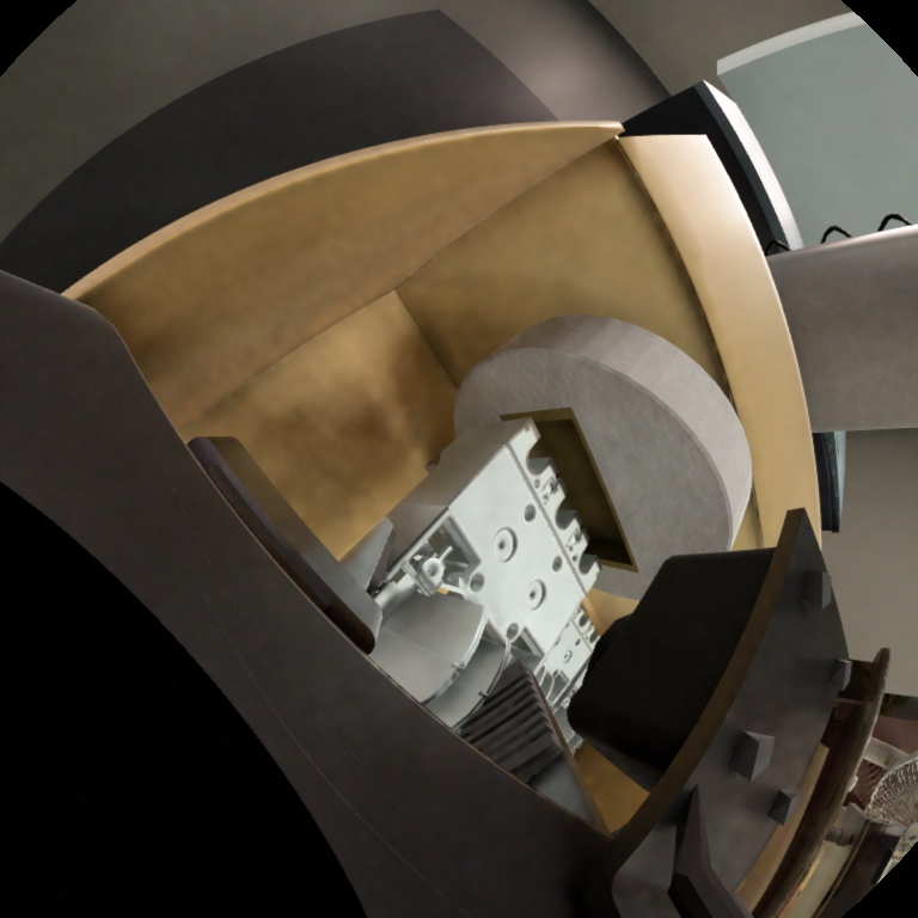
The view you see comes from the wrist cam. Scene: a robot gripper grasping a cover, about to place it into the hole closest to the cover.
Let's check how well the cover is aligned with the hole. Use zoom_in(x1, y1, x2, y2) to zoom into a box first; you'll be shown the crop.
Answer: zoom_in(270, 300, 720, 750)
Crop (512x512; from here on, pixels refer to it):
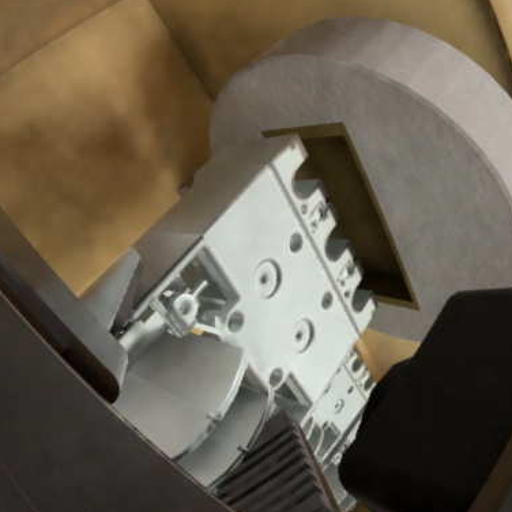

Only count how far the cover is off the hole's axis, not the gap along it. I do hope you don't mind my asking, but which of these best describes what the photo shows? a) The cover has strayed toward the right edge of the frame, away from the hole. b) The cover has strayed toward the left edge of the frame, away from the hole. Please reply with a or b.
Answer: b

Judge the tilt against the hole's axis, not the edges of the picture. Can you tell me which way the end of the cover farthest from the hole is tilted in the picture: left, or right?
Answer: Right

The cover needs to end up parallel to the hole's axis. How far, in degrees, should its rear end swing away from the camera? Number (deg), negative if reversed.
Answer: 5

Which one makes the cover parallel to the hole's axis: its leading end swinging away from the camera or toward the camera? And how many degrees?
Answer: Toward, 5°
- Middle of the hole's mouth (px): x=346, y=225
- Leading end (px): x=306, y=229
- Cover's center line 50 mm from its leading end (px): x=222, y=335
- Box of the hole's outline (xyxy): [270, 135, 413, 302]
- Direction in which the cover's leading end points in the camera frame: [0.60, -0.59, 0.54]
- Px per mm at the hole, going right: 2.7
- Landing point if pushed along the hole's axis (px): x=326, y=205
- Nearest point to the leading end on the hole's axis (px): x=327, y=249
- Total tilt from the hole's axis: 6°
